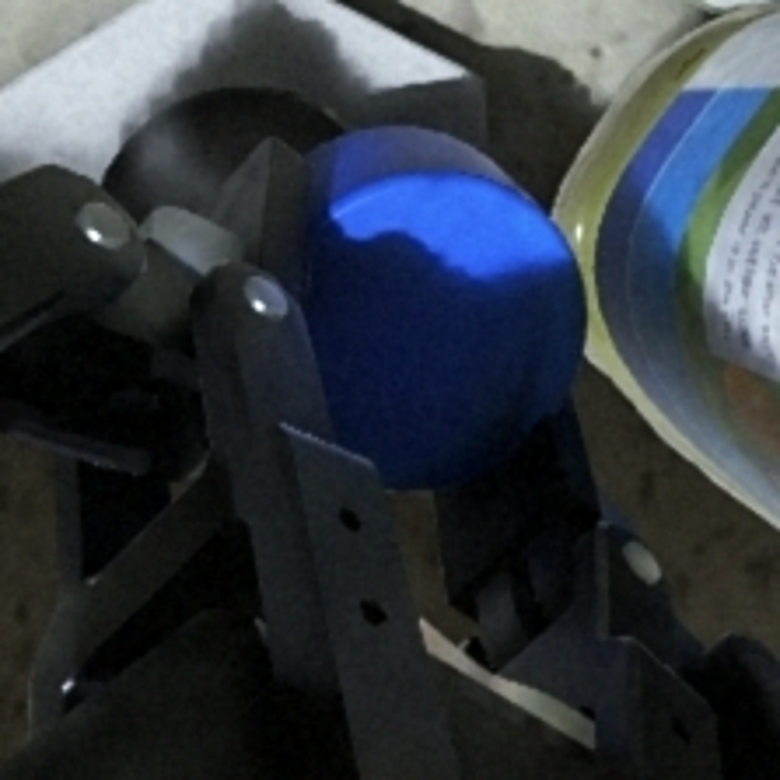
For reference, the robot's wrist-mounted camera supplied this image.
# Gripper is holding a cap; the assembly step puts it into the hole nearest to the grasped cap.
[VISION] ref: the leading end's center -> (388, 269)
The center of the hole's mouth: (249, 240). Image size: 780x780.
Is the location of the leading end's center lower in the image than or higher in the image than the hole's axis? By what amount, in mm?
2.7 mm lower
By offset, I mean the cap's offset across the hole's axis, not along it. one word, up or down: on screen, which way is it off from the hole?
down
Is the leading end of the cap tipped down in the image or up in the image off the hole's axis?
Up
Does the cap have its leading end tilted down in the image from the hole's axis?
No
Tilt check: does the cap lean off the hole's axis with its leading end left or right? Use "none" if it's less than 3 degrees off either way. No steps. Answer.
none
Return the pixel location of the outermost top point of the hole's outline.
(248, 84)
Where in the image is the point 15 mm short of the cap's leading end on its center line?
(410, 307)
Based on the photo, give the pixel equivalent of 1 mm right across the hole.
6.8
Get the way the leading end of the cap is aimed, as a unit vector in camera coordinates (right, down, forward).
[-0.27, -0.24, 0.93]
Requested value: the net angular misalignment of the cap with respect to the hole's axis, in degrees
12
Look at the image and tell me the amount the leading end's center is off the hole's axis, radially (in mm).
17.6
